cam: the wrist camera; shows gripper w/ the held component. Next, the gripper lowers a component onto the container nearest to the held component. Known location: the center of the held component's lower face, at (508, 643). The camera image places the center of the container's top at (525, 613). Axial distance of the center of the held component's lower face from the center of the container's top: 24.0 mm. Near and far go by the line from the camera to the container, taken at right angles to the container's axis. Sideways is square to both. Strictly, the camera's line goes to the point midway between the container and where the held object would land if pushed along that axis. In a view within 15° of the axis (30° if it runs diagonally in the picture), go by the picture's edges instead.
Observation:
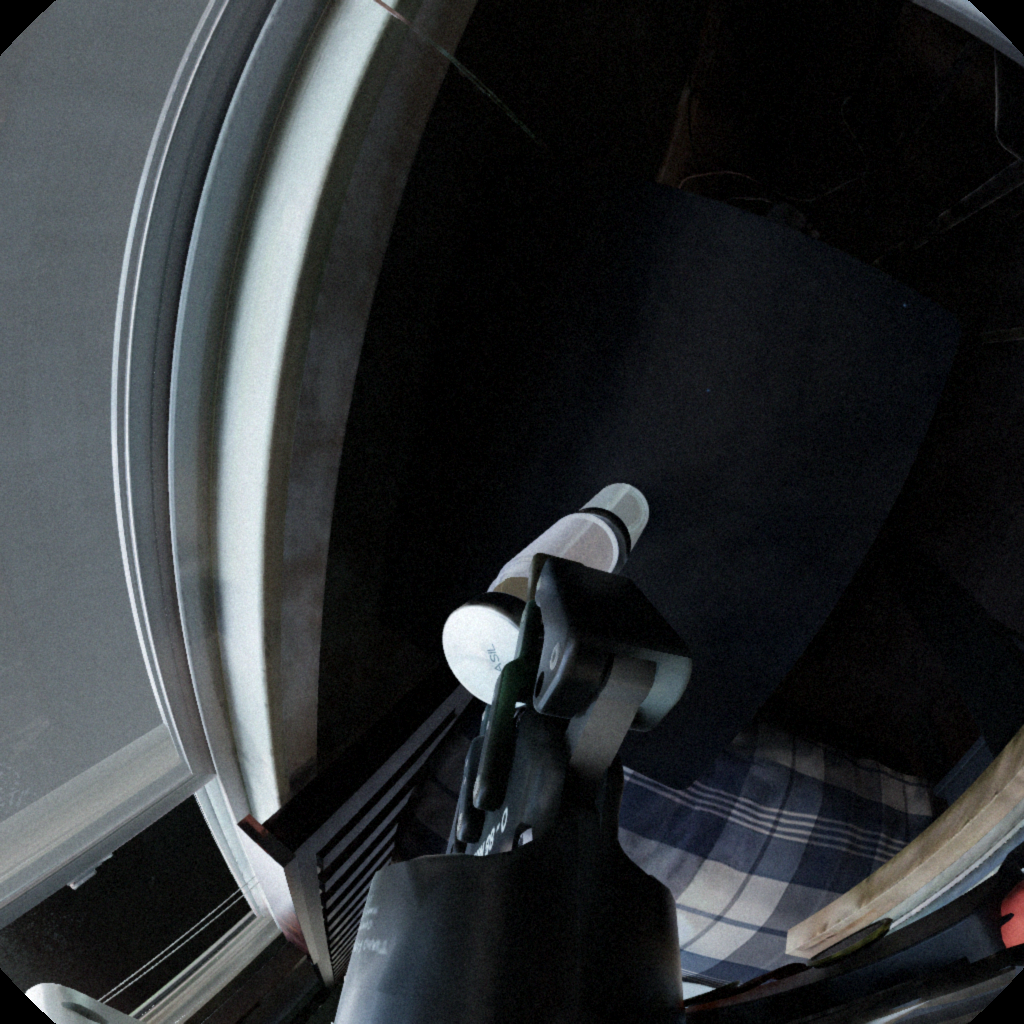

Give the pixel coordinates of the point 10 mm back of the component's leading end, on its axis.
(494, 656)
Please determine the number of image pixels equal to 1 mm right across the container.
2.3
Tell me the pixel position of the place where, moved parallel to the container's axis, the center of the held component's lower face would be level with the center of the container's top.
(532, 615)
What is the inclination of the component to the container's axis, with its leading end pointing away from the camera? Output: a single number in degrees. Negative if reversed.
-4
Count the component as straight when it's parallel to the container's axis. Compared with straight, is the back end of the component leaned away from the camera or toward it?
Away from the camera
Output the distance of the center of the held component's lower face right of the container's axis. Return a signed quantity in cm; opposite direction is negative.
0.31
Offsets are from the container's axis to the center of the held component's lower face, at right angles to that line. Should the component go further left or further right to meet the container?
left
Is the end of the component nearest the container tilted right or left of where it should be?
right
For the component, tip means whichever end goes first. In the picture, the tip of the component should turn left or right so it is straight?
left
